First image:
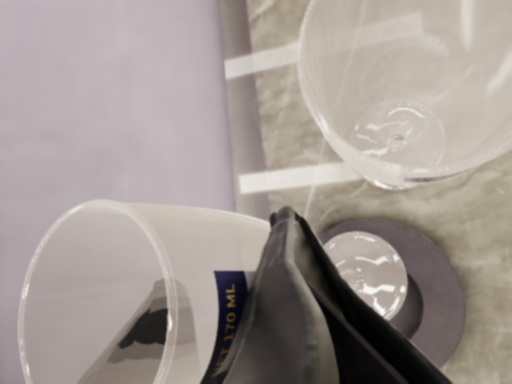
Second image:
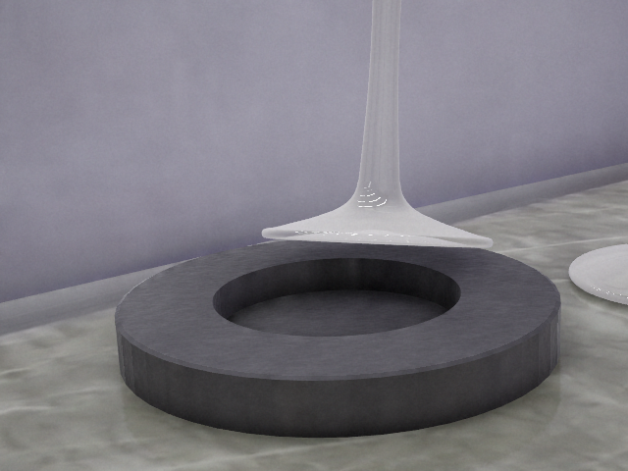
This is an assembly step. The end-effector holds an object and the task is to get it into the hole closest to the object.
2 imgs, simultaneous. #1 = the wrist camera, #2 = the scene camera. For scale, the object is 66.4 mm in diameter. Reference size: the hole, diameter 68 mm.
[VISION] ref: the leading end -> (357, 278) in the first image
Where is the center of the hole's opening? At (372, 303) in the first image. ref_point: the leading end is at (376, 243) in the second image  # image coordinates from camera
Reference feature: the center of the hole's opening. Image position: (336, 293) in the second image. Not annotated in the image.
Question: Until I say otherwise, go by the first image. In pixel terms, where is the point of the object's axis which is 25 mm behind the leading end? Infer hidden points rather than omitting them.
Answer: (347, 279)
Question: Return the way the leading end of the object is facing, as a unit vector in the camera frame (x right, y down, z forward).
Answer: [0.49, 0.17, 0.86]
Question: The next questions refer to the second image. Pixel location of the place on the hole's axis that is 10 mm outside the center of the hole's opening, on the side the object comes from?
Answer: (334, 258)
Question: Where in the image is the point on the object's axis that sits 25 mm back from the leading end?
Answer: (380, 156)
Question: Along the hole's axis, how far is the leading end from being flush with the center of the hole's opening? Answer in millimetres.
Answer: 8.7 mm
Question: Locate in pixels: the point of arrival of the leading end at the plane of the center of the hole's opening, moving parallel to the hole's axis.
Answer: (377, 272)
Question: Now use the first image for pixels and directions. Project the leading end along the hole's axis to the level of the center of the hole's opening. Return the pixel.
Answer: (358, 275)
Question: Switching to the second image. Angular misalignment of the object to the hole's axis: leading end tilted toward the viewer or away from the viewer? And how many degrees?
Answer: Toward, 15°
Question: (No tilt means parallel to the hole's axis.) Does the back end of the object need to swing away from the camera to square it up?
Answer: No
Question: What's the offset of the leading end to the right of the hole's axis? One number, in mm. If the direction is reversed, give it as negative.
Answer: 11.8
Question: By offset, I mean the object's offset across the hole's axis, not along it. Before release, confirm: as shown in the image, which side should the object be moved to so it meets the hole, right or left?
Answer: Left
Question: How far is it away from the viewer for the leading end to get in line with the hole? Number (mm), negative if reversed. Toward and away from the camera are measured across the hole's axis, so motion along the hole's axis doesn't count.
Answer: -18.5
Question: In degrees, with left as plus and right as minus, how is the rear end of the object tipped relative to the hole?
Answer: -5°
